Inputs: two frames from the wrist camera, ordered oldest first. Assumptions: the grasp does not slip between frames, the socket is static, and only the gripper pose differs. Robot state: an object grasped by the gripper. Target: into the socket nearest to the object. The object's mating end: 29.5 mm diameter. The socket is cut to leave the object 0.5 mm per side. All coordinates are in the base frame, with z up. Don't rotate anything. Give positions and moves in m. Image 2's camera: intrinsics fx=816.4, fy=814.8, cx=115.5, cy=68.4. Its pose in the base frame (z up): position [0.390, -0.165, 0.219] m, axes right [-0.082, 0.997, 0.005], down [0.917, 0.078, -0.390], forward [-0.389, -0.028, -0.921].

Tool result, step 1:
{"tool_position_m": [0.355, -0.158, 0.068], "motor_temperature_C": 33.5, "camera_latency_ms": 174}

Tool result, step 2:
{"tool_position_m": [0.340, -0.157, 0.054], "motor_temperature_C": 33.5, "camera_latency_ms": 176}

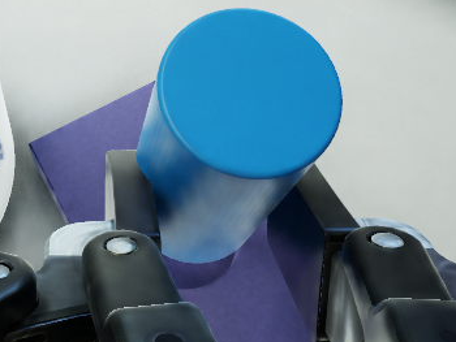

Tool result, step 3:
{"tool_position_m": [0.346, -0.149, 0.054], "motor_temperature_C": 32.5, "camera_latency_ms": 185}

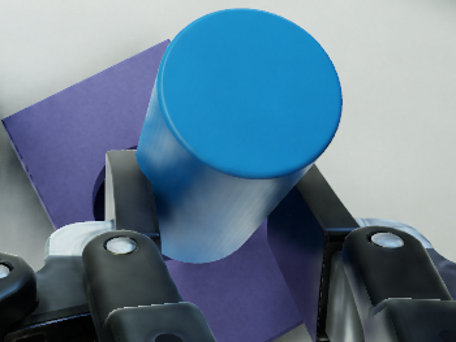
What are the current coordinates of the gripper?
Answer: [0.346, -0.149, 0.054]

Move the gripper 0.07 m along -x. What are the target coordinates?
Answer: [0.276, -0.149, 0.054]

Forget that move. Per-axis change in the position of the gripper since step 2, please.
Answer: [0.006, 0.008, 0.000]

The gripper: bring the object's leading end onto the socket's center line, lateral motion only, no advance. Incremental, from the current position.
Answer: [-0.005, -0.008, 0.000]

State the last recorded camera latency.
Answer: 185 ms
